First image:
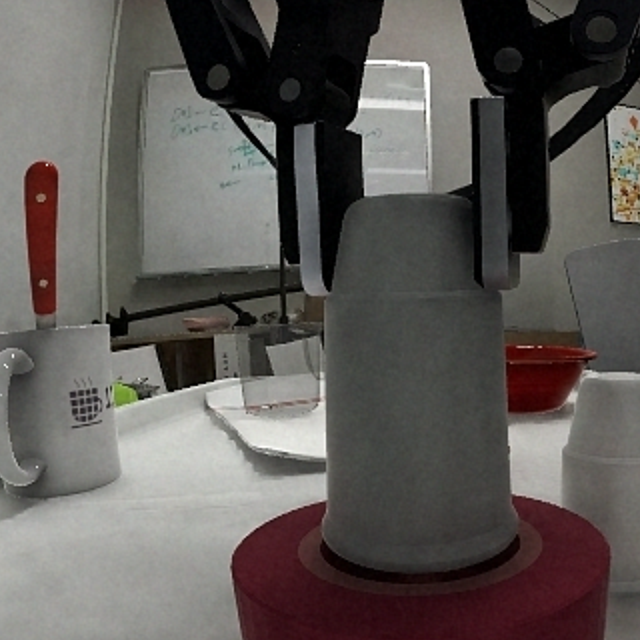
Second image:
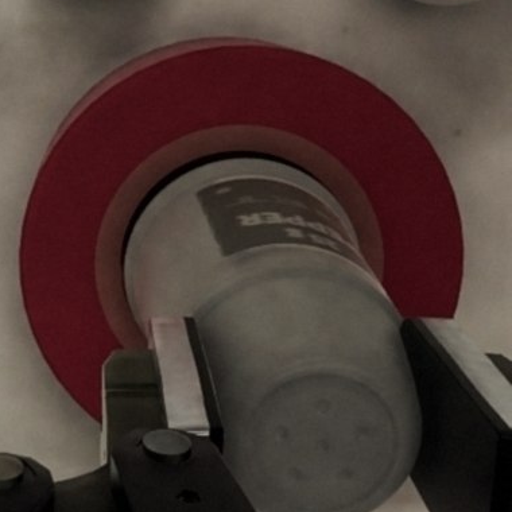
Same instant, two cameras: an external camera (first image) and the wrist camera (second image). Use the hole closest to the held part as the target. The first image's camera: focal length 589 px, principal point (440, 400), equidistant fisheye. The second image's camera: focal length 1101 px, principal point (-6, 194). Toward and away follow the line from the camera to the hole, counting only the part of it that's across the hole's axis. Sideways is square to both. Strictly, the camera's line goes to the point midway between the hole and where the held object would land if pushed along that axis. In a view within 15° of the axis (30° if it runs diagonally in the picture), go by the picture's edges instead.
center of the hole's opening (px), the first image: (420, 540)
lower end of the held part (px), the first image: (420, 527)
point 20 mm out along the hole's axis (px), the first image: (417, 457)
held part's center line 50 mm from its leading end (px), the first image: (413, 306)
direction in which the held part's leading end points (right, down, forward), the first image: [0.02, 0.98, 0.21]
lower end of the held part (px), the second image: (240, 269)
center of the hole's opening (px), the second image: (237, 266)
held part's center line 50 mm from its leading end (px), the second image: (287, 374)
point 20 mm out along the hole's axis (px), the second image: (250, 293)
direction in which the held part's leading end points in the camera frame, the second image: [0.07, -0.25, 0.97]
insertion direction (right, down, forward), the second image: [0.09, -0.18, 0.98]
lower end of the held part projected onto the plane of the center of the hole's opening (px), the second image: (237, 265)
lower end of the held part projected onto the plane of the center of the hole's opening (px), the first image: (420, 540)
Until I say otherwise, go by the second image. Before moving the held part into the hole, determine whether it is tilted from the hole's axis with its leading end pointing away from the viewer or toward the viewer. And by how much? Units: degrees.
toward, 4°
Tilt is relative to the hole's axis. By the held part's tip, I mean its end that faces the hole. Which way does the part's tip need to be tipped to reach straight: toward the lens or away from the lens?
Away from the lens, by 4°.
